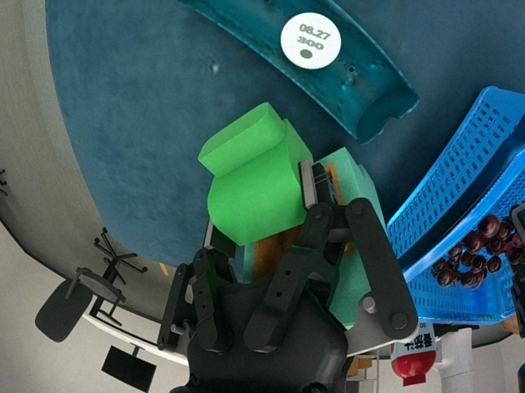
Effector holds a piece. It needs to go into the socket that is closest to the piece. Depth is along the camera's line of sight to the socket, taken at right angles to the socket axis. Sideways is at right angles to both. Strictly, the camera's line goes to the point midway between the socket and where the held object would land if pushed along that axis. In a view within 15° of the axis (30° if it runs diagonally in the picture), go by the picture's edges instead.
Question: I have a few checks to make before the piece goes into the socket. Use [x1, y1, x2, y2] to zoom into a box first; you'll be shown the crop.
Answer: [170, 110, 430, 370]
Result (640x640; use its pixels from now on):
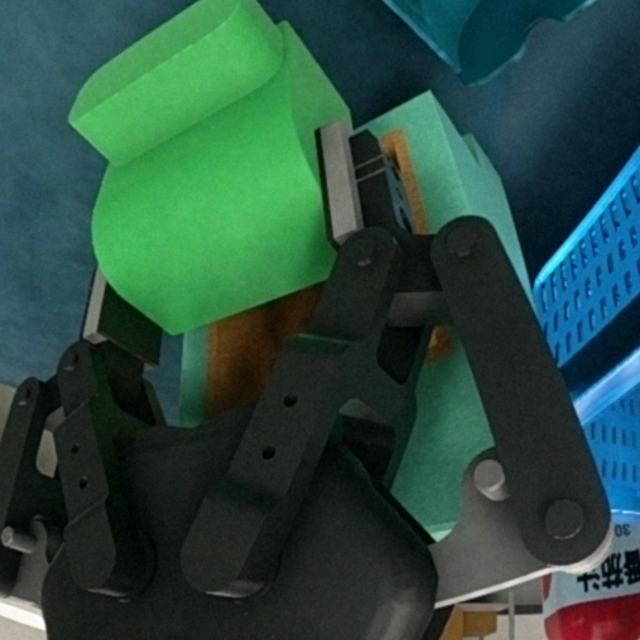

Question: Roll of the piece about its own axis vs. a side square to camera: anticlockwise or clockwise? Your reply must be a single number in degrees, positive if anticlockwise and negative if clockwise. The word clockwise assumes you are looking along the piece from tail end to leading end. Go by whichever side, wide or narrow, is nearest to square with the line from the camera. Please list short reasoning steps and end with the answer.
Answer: Across its leading end, its midline runs from (183, 253) to (360, 173)
Square to the camera, that would run from (187, 287) to (342, 145)
So it's rolled about 29° clockwise
=> -29

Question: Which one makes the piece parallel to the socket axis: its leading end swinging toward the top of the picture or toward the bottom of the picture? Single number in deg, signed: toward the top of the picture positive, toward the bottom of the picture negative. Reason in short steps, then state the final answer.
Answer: Leading end at (265, 216)
50 mm back along its center line: (156, 98)
If it were straight, that would be at (143, 116)
The difference has a component of 21.8 px toward the top of the picture
At about 3.99 px/mm, that's 21.8 / 3.99 = 5.5 mm
Its tail end leans asin(5.5 / 50) = 6° that way, so its leading end points toward the bottom of the picture
=> 6

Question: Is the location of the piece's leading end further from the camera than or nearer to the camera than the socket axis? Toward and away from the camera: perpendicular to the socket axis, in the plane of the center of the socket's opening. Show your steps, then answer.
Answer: Leading end at (265, 216), socket at (307, 275)
Gap along the axis ≈ 12.2 mm
Pushed straight in, it lands at (289, 236)
Its miss has a component of 38.7 px further from the camera
Scale that way ≈ 2.3 px/mm
Offset = 38.7 / 2.3 = 16.8 mm
=> Further
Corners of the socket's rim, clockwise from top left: (221, 228), (393, 140), (437, 344), (214, 413)
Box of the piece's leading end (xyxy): [171, 108, 373, 336]
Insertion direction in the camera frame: [0.64, 0.50, 0.58]
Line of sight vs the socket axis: 45 deg
